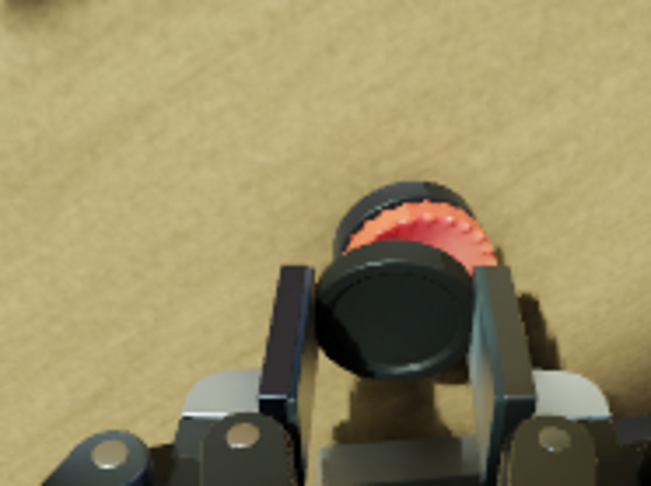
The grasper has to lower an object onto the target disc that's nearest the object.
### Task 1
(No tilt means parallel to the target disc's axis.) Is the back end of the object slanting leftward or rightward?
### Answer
It slants leftward.
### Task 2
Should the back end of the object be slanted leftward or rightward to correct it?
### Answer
It should be slanted rightward.
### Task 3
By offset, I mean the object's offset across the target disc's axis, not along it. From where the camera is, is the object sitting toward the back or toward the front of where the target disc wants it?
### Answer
front
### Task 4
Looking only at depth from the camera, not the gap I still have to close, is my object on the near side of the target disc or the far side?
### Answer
It's on the near side.
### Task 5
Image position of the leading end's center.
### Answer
[395, 303]
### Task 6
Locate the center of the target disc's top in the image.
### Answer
[422, 284]
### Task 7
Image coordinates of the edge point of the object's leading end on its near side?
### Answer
[372, 240]
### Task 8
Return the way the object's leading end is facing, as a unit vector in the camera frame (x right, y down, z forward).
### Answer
[0.02, -0.65, 0.76]
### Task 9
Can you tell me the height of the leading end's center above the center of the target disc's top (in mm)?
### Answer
6 mm
